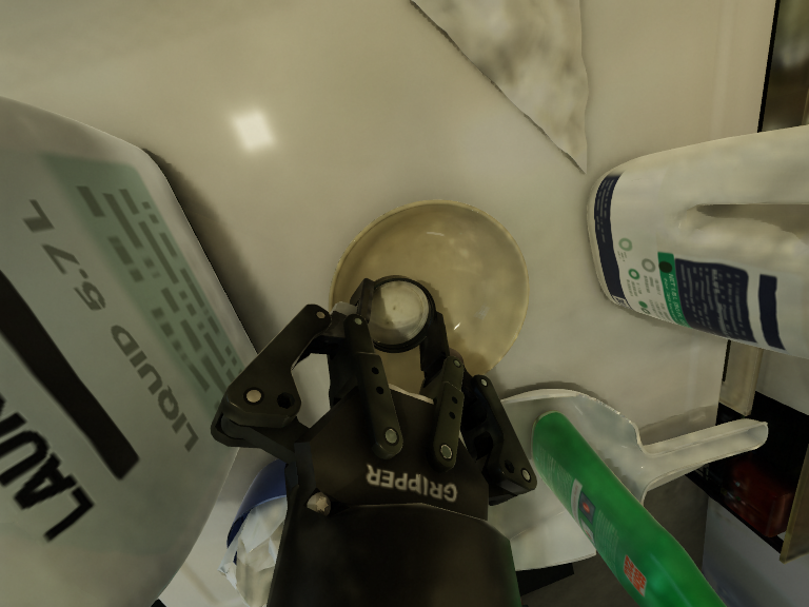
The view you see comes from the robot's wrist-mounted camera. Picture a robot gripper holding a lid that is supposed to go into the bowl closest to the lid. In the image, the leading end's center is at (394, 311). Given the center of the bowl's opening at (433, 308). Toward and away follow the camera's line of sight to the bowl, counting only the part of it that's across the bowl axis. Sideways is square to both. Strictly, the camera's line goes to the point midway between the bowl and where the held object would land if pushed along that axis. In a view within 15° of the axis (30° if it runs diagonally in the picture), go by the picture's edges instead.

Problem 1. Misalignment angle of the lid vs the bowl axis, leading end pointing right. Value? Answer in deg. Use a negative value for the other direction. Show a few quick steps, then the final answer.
Leading end at (394, 311)
10 mm back along its center line: (397, 315)
If it were straight, that would be at (396, 316)
The difference has a component of 1.4 px right
At about 1.57 px/mm, that's 1.4 / 1.57 = 0.9 mm
Its back end leans asin(0.9 / 10) = 5° that way, so its leading end points left
So: -5
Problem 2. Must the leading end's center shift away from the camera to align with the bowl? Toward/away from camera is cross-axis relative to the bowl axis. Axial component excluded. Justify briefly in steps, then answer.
Leading end at (394, 311), bowl at (433, 308)
Gap along the axis ≈ 5.0 mm
Pushed straight in, it lands at (393, 308)
Its miss has a component of 20.5 px towards the camera
Scale that way ≈ 1.33 px/mm
Offset = 20.5 / 1.33 = 15.4 mm
So: yes
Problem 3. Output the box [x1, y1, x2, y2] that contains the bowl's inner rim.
[332, 204, 525, 392]
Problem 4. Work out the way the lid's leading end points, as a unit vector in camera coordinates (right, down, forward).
[-0.24, -0.26, 0.94]
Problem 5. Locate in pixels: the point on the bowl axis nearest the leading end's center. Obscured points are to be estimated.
(435, 311)
